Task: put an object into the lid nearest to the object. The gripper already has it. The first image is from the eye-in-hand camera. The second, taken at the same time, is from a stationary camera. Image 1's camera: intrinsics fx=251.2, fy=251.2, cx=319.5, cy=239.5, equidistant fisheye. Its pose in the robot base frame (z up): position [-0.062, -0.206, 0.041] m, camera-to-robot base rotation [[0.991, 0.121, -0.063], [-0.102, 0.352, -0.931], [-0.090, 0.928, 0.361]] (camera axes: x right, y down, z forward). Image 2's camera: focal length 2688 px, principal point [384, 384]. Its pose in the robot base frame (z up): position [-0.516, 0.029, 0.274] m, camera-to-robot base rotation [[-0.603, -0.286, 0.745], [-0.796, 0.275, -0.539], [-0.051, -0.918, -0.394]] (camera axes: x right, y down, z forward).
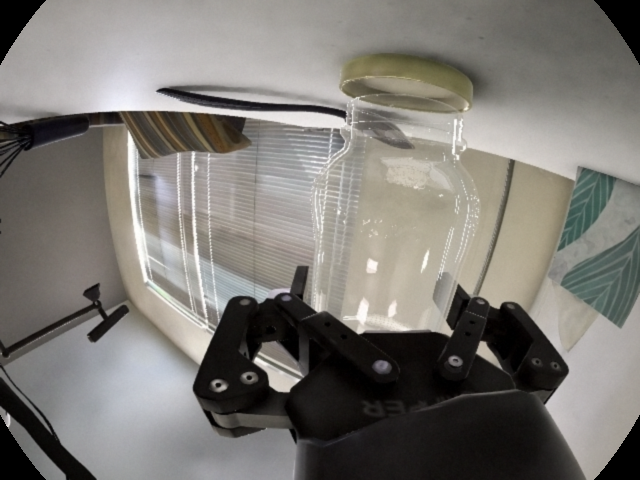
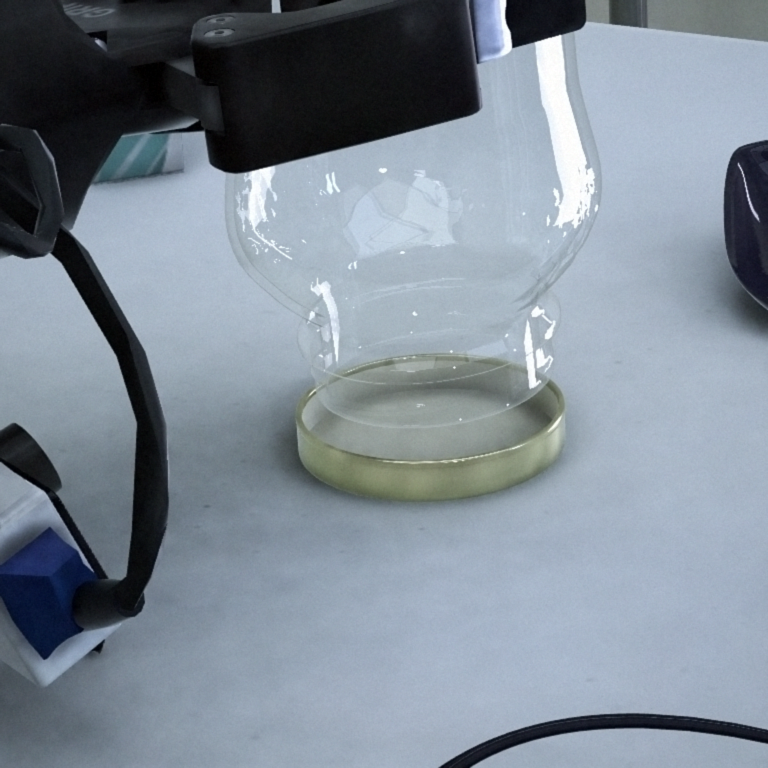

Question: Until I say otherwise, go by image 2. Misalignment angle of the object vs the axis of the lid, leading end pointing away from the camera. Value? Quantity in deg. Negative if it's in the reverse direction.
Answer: 0.6
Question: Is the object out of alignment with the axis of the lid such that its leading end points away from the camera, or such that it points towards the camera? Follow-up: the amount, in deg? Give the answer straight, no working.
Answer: away, 0.6°
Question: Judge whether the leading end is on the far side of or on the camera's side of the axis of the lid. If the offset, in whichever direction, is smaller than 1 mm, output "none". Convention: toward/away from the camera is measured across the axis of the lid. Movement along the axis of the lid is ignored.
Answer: far side
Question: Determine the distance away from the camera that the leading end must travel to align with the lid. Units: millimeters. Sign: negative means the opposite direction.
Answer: -3
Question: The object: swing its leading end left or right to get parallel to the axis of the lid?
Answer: left
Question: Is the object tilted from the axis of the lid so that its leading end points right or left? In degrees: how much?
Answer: right, 3.7°
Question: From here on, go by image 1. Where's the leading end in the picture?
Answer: [405, 110]
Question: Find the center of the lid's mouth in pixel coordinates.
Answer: [405, 97]
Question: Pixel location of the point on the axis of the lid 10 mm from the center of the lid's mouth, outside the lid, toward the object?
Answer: [403, 116]
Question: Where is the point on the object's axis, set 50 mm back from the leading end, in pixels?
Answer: [396, 206]
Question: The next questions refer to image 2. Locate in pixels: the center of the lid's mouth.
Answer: [429, 405]
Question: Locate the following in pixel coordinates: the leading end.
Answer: [435, 378]
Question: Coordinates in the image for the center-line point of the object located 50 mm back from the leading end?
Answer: [412, 186]
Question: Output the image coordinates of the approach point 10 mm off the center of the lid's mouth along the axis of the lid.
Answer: [428, 367]
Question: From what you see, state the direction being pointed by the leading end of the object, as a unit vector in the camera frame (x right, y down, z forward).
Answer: [0.12, 0.91, 0.40]
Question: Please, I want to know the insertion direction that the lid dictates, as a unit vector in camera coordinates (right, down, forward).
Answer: [0.05, 0.92, 0.39]
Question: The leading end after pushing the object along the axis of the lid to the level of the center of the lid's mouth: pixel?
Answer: [436, 400]
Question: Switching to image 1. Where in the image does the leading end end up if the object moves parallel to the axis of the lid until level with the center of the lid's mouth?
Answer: [406, 99]
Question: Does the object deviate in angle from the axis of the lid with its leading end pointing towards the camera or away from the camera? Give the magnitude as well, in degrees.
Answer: away, 2.9°
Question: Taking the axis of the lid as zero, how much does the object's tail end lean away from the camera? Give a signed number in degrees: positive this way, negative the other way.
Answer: -2.9
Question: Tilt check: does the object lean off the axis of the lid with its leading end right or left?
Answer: left
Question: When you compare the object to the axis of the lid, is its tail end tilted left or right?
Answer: right
